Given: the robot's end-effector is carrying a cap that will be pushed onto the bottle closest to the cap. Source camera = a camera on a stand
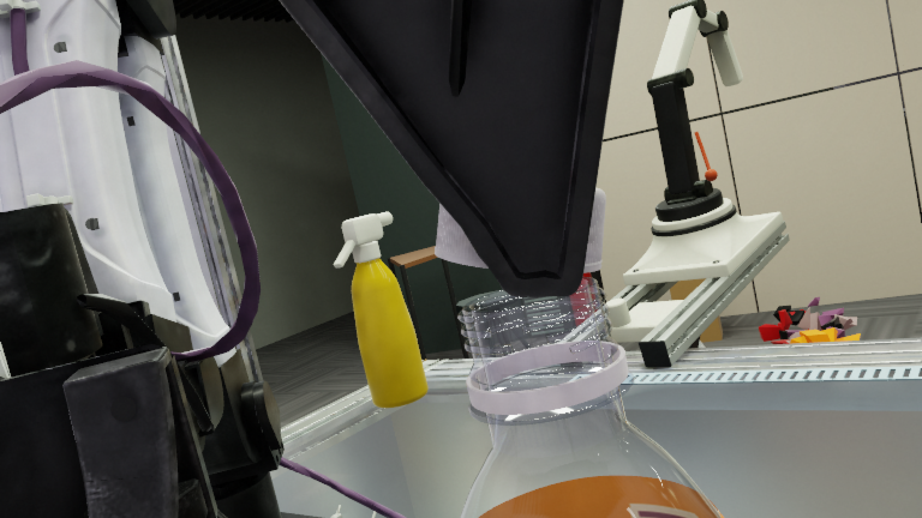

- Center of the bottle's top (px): (526, 294)
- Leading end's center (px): (517, 259)
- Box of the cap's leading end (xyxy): [434, 247, 601, 274]
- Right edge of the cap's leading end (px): (600, 266)
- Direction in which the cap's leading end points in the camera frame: [-0.07, 0.99, 0.14]
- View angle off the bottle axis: 80°
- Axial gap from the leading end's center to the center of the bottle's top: 7 mm
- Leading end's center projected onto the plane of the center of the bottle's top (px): (525, 294)
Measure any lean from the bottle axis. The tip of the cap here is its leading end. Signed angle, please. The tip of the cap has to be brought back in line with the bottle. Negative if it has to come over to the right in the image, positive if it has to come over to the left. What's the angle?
-17°
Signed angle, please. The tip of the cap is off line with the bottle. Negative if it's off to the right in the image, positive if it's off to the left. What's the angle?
17°
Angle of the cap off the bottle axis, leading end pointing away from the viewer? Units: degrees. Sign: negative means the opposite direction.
+1
